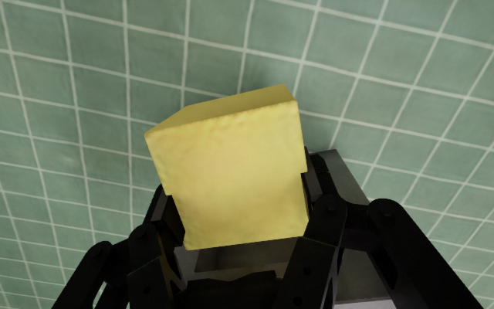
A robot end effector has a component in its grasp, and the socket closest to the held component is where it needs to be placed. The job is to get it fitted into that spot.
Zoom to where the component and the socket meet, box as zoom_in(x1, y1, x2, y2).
zoom_in(140, 20, 400, 280)
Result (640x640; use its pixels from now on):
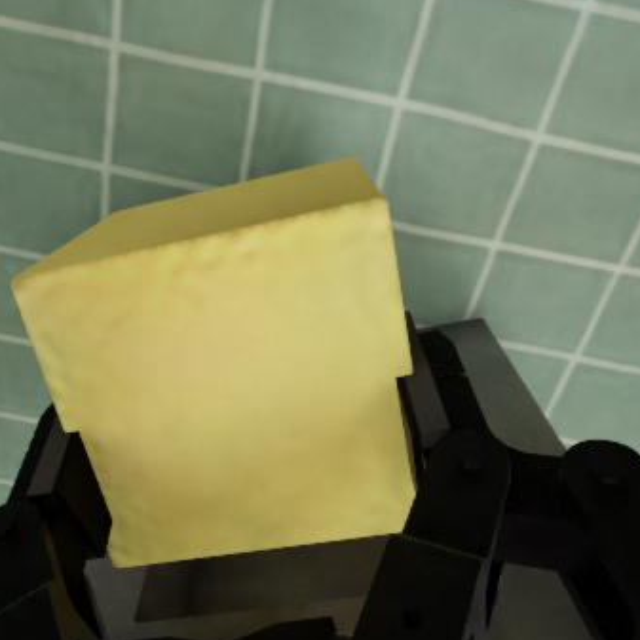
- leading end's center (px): (276, 462)
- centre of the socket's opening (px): (285, 499)
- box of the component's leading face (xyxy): [113, 384, 437, 571]
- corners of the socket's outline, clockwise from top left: (180, 441), (397, 406), (446, 586), (132, 623)
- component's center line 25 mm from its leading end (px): (256, 380)
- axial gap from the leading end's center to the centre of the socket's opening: 13.6 mm
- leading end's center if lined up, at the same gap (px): (275, 461)
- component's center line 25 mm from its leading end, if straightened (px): (255, 385)
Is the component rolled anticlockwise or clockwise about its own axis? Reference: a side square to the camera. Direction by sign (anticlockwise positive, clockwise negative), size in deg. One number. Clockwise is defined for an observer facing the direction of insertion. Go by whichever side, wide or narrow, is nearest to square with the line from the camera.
-10
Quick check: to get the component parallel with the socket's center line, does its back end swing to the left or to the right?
left
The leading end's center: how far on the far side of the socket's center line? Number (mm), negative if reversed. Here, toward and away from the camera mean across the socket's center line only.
-0.8
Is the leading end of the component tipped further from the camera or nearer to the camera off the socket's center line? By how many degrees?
6° nearer
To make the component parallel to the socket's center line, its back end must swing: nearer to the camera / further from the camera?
nearer
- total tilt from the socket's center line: 6°
